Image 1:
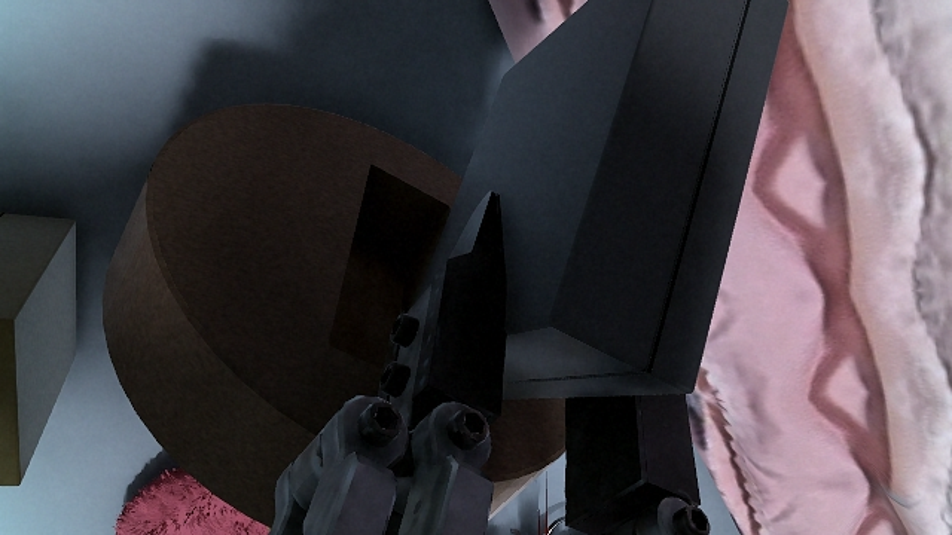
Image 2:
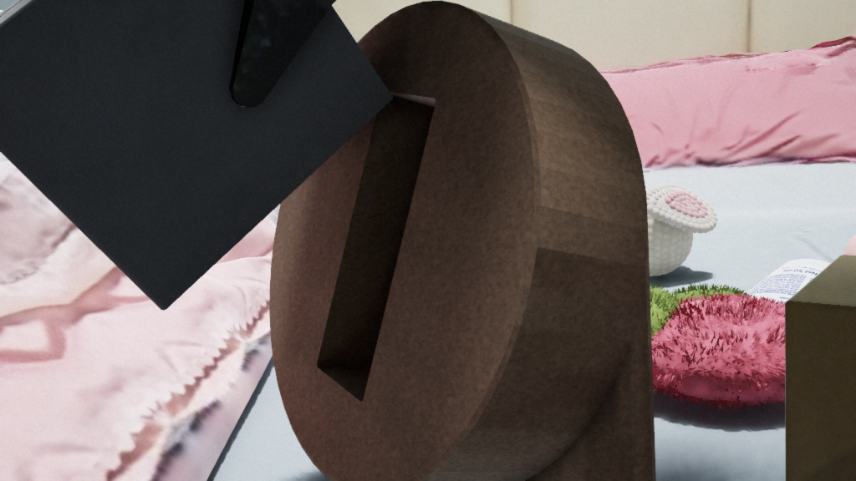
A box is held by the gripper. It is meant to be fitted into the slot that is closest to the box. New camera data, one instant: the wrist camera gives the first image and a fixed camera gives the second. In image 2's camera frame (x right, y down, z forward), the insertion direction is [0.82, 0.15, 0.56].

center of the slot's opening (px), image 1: (400, 263)
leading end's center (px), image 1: (499, 230)
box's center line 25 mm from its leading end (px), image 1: (550, 205)
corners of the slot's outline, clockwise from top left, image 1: (370, 163), (450, 206), (438, 394), (327, 345)
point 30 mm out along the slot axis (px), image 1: (459, 183)
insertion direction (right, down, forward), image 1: [-0.54, 0.66, 0.51]
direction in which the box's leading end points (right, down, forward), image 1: [-0.42, 0.17, 0.89]
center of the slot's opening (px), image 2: (372, 241)
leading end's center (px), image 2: (265, 191)
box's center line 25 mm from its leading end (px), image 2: (204, 118)
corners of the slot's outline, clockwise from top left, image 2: (381, 91), (436, 97), (362, 402), (316, 366)
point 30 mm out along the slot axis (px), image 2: (270, 223)
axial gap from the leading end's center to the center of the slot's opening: 27.4 mm
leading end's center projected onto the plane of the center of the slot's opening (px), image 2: (354, 208)
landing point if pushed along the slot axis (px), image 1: (442, 300)
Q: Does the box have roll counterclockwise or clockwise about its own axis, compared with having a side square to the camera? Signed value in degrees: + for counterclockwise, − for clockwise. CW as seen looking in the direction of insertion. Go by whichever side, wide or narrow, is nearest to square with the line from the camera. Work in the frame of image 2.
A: 11
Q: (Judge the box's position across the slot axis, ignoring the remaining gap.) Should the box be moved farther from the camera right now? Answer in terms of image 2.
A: No
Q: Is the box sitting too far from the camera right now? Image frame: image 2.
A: Yes
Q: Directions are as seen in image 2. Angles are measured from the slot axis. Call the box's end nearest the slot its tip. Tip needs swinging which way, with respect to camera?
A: Toward the camera.
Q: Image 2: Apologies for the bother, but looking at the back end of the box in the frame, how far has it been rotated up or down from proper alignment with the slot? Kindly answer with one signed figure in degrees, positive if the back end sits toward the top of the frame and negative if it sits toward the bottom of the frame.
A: +37°
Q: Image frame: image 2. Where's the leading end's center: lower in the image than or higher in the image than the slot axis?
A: higher
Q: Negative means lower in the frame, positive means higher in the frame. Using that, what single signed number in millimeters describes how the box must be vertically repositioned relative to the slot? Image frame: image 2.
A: -7.9 mm
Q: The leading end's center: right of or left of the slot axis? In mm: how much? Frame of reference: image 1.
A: right, 15.2 mm
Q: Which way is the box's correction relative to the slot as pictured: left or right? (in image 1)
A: Left
